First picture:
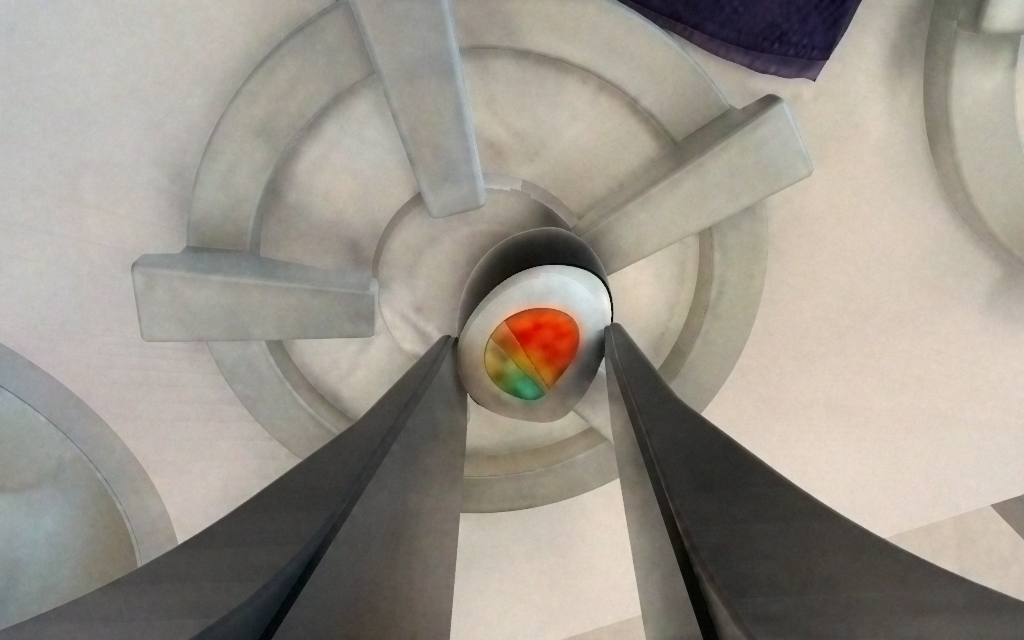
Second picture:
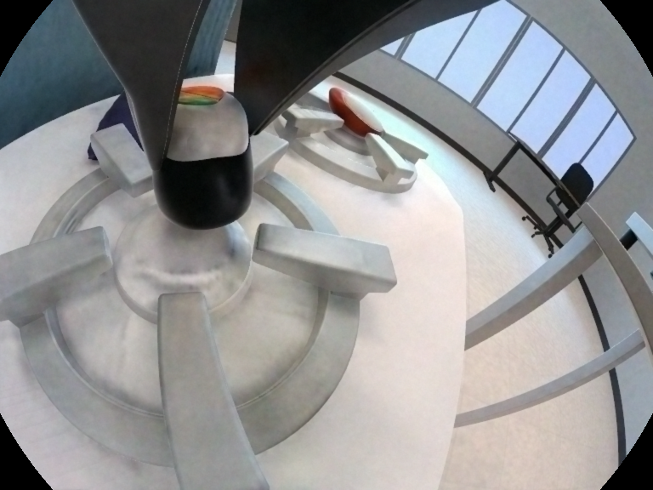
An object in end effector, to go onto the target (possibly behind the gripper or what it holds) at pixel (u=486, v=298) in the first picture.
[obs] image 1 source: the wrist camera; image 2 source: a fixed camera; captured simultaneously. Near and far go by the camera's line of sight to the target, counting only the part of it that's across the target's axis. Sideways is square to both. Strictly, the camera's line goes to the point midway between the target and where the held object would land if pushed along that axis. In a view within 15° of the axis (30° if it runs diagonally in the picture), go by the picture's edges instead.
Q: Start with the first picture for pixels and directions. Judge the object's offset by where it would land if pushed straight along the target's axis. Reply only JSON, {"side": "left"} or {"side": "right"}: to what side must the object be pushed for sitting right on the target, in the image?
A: {"side": "left"}
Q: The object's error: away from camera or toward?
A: Toward the camera.
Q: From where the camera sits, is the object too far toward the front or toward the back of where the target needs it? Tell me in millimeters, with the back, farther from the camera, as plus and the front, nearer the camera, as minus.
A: -2.9 mm
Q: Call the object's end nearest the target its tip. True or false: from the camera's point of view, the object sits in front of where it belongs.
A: True
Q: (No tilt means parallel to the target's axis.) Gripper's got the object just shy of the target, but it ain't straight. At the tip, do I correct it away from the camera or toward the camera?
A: Toward
